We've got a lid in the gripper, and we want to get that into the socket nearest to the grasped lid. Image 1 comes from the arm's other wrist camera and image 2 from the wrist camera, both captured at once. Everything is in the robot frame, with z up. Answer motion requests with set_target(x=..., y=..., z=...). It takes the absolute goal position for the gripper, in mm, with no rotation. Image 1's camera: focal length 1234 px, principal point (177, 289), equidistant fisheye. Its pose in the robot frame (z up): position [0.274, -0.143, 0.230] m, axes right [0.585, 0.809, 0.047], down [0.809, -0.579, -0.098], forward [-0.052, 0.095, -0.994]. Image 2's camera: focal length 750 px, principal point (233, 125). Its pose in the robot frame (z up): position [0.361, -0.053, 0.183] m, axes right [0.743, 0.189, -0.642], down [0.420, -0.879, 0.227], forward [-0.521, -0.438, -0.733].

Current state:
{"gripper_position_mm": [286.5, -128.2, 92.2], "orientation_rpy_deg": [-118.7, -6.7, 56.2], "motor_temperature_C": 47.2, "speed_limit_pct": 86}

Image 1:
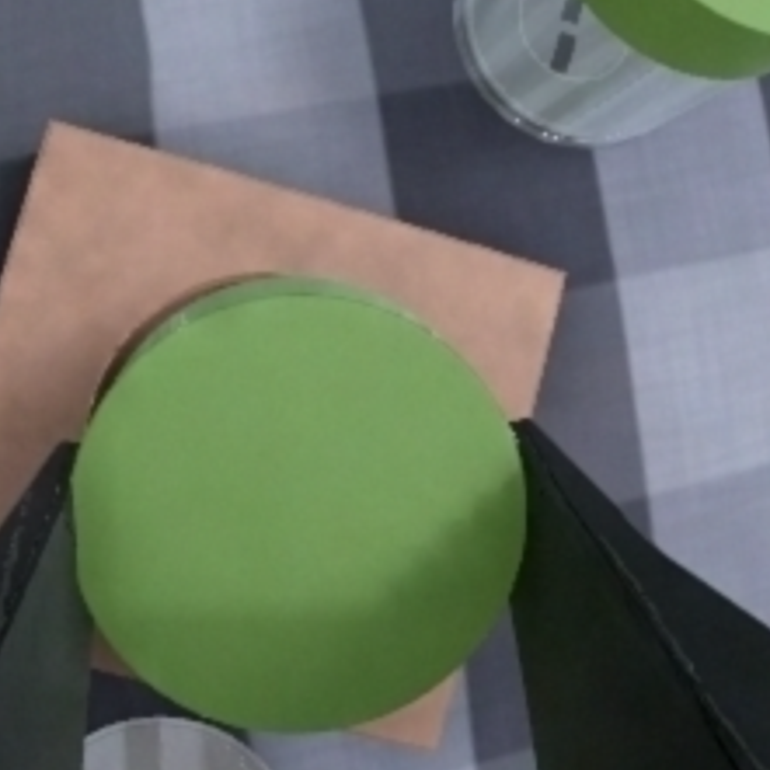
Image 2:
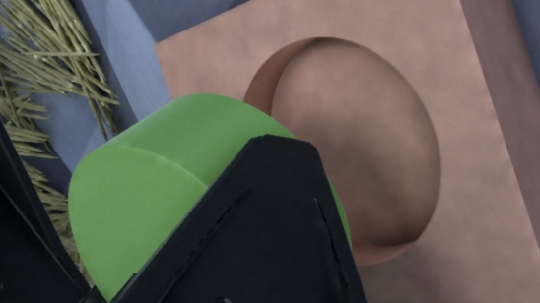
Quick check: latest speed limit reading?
86%
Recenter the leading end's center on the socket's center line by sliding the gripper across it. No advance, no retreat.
set_target(x=284.8, y=-126.7, z=92.2)
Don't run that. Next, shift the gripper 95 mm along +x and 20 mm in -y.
set_target(x=381.5, y=-148.2, z=92.2)
